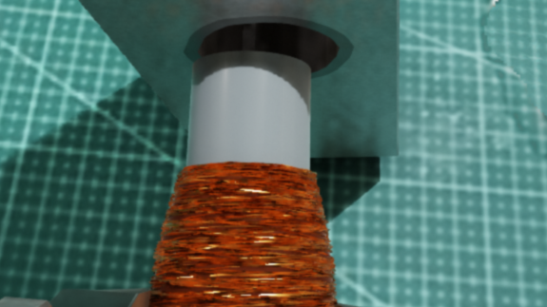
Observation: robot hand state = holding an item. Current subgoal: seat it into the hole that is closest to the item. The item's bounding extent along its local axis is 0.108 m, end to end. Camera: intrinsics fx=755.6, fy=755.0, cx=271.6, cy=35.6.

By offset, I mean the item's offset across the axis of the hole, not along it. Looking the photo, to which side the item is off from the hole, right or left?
Left
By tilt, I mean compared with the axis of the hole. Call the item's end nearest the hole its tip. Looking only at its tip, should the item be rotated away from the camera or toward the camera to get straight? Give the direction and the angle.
Away from the camera, 5°
